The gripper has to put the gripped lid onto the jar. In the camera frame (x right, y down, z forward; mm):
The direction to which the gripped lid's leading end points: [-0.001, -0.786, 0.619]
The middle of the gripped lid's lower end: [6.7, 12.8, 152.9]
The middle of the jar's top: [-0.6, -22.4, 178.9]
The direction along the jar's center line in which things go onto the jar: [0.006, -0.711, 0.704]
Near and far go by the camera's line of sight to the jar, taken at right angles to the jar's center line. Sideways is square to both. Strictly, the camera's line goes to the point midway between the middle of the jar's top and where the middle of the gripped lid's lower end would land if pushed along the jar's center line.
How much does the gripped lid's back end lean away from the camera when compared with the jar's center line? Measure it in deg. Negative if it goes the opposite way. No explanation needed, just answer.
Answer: +6
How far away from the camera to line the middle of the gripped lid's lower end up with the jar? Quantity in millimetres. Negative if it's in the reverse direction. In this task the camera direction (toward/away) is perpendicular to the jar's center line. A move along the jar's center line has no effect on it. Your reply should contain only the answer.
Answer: -6.5
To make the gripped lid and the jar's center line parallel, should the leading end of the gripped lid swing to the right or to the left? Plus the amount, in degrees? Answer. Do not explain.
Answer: 0 degrees
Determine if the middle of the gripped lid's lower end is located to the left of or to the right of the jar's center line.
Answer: right
